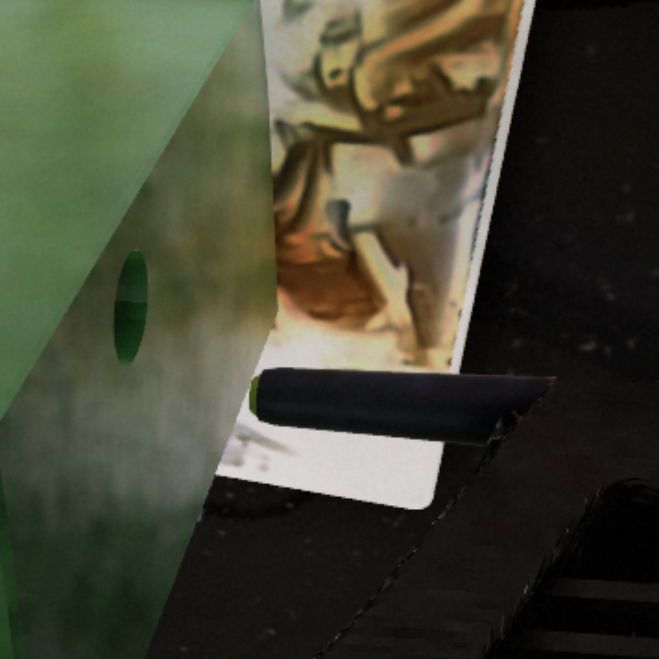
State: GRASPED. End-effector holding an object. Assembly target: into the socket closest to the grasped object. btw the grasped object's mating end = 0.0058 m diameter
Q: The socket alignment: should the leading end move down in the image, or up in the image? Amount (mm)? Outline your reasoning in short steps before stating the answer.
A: Leading end at [252, 394], socket at [131, 307]
Gap along the axis ≈ 9.1 mm
Pushed straight in, it lands at [148, 388]
Its miss has a component of 79.3 px down in the image
Scale that way ≈ 12.09 px/mm
Offset = 79.3 / 12.09 = 6.6 mm
Answer: Up, 6.6 mm

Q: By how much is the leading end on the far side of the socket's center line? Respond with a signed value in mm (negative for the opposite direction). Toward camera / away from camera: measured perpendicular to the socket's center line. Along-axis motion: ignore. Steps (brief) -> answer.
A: Leading end at [252, 394], socket at [131, 307]
Gap along the axis ≈ 9.1 mm
Pushed straight in, it lands at [148, 388]
Its miss has a component of 24.5 px farther from the camera
Scale that way ≈ 3.28 px/mm
Offset = 24.5 / 3.28 = 7.5 mm
Answer: 7.5
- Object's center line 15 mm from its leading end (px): [426, 406]
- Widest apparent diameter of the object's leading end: 55 px
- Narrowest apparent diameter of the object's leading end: 12 px
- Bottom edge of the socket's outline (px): [125, 366]
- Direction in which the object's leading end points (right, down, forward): [-1.00, -0.05, 0.07]
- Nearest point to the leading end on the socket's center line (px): [240, 314]
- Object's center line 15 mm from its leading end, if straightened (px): [427, 405]
